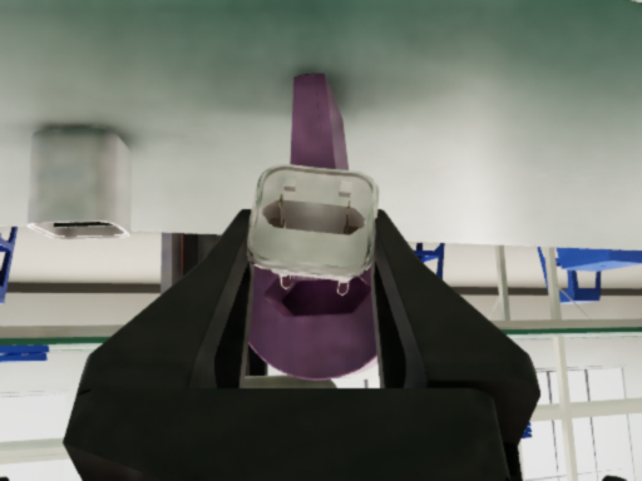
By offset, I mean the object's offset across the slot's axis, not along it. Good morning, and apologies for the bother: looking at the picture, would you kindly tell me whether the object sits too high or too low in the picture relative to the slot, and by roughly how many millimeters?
Too high, by 1 mm
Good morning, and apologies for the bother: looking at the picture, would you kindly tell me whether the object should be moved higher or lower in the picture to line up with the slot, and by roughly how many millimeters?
Lower, by 1 mm
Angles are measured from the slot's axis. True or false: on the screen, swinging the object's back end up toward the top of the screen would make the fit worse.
True
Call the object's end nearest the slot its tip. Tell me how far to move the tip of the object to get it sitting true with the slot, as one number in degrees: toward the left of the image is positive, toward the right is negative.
-9.4°
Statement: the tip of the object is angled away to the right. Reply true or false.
false
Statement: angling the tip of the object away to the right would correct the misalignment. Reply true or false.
true
